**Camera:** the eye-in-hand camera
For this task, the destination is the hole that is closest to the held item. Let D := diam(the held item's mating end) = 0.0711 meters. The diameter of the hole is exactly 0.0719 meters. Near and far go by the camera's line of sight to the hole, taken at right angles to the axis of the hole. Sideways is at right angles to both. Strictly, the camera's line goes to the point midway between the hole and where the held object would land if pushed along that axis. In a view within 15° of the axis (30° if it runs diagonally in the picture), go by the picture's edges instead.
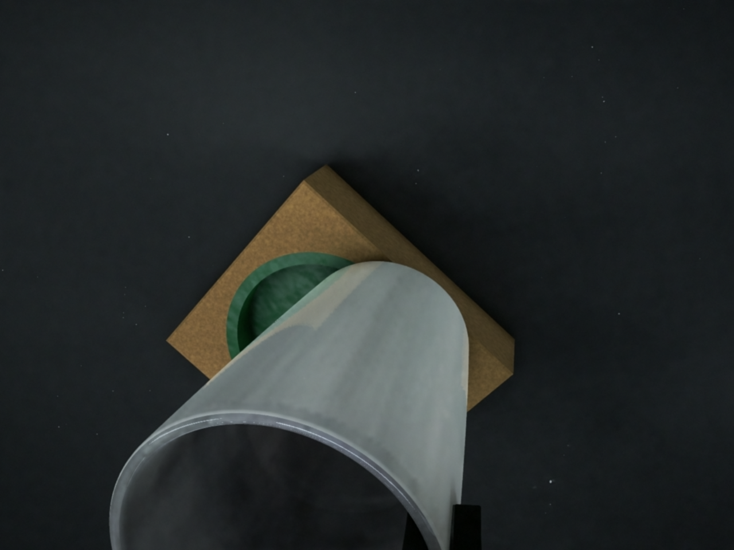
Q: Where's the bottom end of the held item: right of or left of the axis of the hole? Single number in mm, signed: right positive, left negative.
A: 22.4

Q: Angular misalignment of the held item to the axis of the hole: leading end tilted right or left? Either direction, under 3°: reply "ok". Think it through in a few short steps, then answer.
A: Leading end at (382, 341)
50 mm back along its center line: (352, 403)
If it were straight, that would be at (354, 404)
The difference has a component of 1.6 px left
At about 2.97 px/mm, that's 1.6 / 2.97 = 0.5 mm
Its tail end leans asin(0.5 / 50) = 1° that way, so its leading end points right
Answer: ok

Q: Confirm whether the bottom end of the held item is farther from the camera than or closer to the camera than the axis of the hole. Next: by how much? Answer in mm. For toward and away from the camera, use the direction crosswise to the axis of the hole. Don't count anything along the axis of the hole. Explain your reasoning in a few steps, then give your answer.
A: Leading end at (382, 341), hole at (318, 345)
Gap along the axis ≈ 2.6 mm
Pushed straight in, it lands at (384, 338)
Its miss has a component of 38.1 px closer to the camera
Scale that way ≈ 2.13 px/mm
Offset = 38.1 / 2.13 = 17.9 mm
Answer: 17.9 mm closer
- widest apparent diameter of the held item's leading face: 171 px
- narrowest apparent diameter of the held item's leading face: 151 px
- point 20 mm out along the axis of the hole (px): (303, 367)
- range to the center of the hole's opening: 28.9 cm
